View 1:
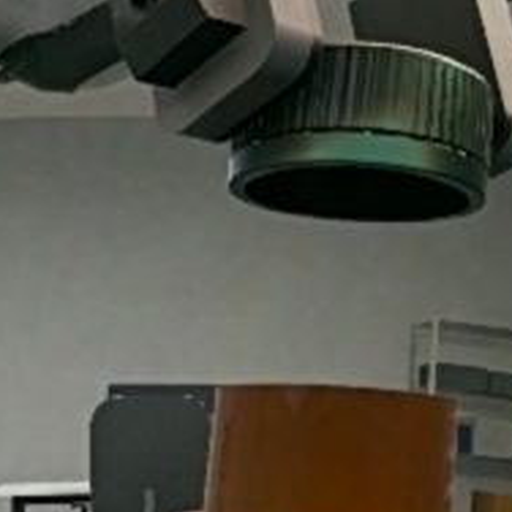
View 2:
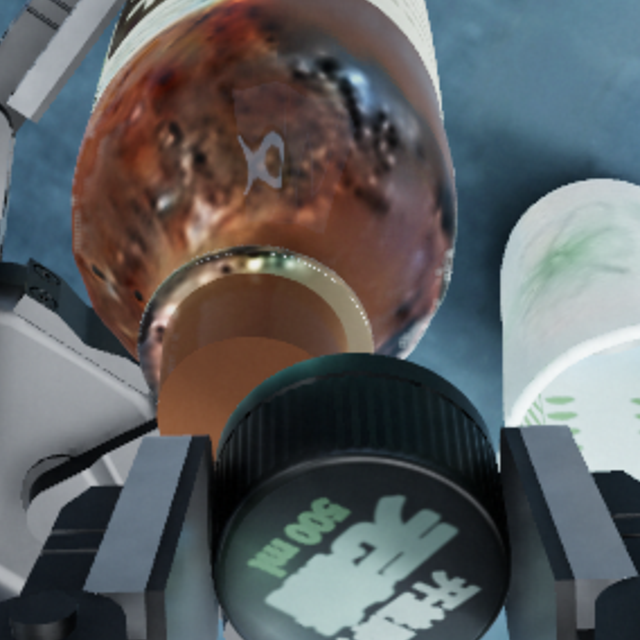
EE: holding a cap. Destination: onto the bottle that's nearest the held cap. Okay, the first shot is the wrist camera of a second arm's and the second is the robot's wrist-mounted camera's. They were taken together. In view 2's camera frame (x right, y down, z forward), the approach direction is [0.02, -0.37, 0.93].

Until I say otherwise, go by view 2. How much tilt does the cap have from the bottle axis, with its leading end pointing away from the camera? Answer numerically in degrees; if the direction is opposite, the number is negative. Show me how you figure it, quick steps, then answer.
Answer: If it were straight, the cap would be seen about 40° from end-on
It's seen about 39° from end-on
Its back end leans 40 - 39 = 1° toward the camera, so its leading end points away from the camera
Answer: 1

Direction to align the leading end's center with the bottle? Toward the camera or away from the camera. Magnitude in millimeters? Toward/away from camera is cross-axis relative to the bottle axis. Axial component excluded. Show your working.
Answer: View 2: leading end at [355, 469], bottle at [252, 418]
View 1: leading end at [357, 195], bottle at [337, 392]
Let g be the gap along the axis, d the offset away from view 2's camera, and s the offset to the right in view 2
s ≈ 12.6 mm
In view 2 it looks 4.4 mm out along the axis: 0.61 g + 0.79 d - 0.04 s = 4.4
In view 1 it looks 25.7 mm out along the axis: 1.0 g + 0.04 d - 0.03 s = 25.7
Solving: g = 26.7 mm, d = -14.4 mm
Answer: Away, 14.4 mm

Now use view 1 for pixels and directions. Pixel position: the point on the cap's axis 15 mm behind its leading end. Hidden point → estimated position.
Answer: [362, 88]

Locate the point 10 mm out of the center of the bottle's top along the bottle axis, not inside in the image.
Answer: [342, 301]

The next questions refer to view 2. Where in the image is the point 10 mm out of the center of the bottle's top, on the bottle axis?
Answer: [247, 469]

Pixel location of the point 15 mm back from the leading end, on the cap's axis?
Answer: [358, 569]

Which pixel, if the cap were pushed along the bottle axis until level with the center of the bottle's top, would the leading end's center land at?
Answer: [354, 327]

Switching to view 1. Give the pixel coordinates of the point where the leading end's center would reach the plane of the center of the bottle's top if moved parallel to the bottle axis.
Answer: [346, 400]
